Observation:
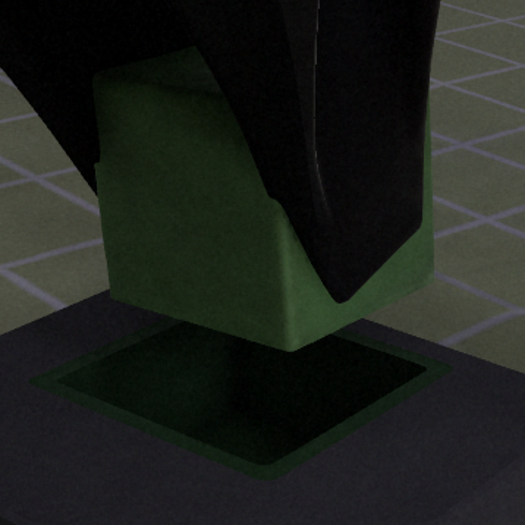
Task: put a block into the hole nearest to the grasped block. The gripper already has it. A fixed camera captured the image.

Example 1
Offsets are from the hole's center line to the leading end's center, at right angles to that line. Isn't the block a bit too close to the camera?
No

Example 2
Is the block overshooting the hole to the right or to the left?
right

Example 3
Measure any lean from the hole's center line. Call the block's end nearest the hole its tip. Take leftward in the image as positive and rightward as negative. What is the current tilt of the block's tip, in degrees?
-2.5°

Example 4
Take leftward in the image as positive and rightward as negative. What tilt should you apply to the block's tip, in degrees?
2.5°

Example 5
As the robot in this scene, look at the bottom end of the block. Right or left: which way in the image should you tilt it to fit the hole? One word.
left

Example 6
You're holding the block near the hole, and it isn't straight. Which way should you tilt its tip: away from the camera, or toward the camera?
away

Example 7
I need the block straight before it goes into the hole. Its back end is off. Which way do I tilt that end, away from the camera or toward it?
Toward the camera.

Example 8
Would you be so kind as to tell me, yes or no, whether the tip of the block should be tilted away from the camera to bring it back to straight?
Yes
